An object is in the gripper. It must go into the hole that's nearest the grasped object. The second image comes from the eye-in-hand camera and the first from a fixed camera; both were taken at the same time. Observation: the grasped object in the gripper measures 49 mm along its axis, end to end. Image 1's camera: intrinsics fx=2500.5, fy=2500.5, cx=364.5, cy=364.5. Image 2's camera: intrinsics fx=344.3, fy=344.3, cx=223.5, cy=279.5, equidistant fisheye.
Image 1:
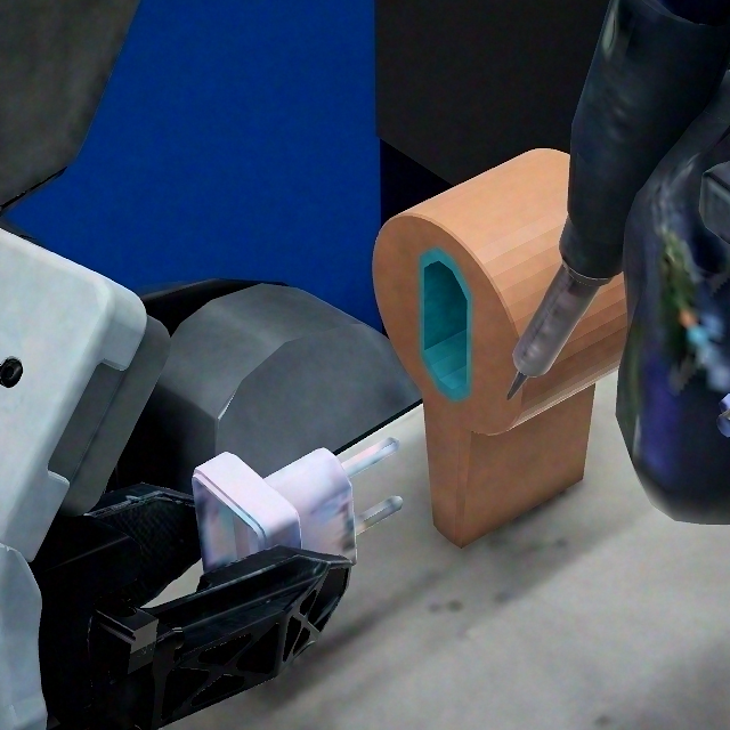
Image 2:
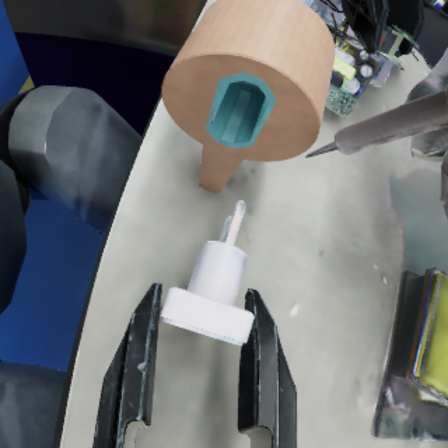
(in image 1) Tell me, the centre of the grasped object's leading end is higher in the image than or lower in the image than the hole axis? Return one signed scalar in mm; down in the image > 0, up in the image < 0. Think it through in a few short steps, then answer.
Leading end at (399, 471), hole at (445, 326)
Gap along the axis ≈ 24.2 mm
Pushed straight in, it lands at (478, 427)
Its miss has a component of 105.5 px down in the image
Scale that way ≈ 4.2 px/mm
Offset = 105.5 / 4.2 = 25.1 mm
Final answer: 25.1
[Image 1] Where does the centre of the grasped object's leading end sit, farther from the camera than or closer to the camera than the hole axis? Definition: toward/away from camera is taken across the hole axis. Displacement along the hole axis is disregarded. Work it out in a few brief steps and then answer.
Image 1: leading end at (399, 471), hole at (445, 326)
Image 2: leading end at (236, 209), hole at (237, 115)
Let g be the gap along the axis, d the offset away from image 1's camera, and s the offset downward in image 1
s ≈ 25.1 mm
In image 1 it looks 25.2 mm out along the axis: 0.87 g + 0.49 d - 0.01 s = 25.2
In image 2 it looks 12.4 mm across the axis (right is positive): -0.68 d + 0.74 s = 12.4
Solving: g = 24.1 mm, d = 9.1 mm
Final answer: farther
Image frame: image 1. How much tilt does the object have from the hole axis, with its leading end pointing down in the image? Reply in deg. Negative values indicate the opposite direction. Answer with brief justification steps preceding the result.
Leading end at (399, 471)
30 mm back along its center line: (297, 529)
If it were straight, that would be at (296, 526)
The difference has a component of 3.1 px down in the image
At about 4.36 px/mm, that's 3.1 / 4.36 = 0.7 mm
Its back end leans asin(0.7 / 30) = 1° that way, so its leading end points up in the image
Final answer: -1
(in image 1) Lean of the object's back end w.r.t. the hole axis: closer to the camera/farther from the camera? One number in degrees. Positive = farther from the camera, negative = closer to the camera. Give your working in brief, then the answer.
If it were straight, the object would be seen about 63° from end-on
It's seen about 64° from end-on
Its back end leans 64 - 63 = 1° farther from the camera, so its leading end points closer to the camera
Final answer: 1
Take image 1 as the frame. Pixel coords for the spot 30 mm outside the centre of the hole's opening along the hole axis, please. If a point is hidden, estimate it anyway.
(344, 377)
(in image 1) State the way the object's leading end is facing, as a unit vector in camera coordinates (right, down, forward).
[0.79, -0.43, 0.44]
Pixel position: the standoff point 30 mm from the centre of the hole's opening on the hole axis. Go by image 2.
(210, 186)
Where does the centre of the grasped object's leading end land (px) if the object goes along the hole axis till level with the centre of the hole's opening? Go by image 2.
(253, 159)
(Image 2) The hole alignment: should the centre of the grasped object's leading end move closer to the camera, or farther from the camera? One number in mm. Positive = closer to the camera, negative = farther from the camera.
24.3
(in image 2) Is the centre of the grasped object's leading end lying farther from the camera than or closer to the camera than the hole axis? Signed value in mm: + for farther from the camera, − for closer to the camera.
24.3
